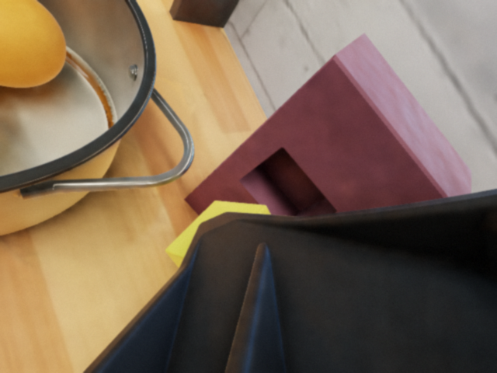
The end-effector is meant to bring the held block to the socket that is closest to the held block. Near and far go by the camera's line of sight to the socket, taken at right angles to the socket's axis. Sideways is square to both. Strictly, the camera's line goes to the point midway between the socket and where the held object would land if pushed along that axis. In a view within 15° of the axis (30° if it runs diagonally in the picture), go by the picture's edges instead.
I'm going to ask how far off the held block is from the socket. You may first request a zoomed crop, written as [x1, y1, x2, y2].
[200, 60, 440, 300]
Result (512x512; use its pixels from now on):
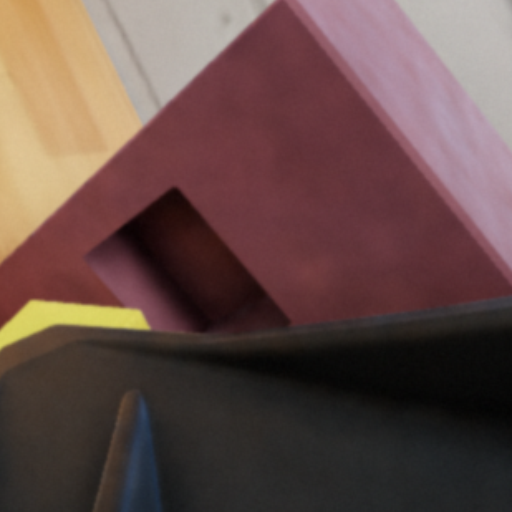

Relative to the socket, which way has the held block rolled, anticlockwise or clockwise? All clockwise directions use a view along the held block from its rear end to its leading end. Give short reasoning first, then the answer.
Across its leading end, its midline runs from x=80, y=302 to x=146, y=416
Matched to the socket, that would run from x=61, y=306 to x=167, y=418
So it's rolled about 24° clockwise
Answer: Clockwise

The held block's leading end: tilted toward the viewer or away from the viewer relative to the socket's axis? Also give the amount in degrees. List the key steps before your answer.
If it were straight, the held block would be seen about 56° from end-on
It's seen about 63° from end-on
Its rear end leans 63 - 56 = 7° away from the viewer, so its leading end points toward the viewer
Answer: Toward, 7°

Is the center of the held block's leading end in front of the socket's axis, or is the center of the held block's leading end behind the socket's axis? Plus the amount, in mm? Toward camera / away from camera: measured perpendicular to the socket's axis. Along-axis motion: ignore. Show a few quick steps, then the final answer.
Leading end at x=115, y=363, socket at x=177, y=287
Gap along the axis ≈ 17.8 mm
Pushed straight in, it lands at x=160, y=306
Its miss has a component of 26.0 px away from the viewer
Scale that way ≈ 3.33 px/mm
Offset = 26.0 / 3.33 = 7.8 mm
Answer: Behind, 7.8 mm
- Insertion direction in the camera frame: [0.53, -0.55, 0.64]
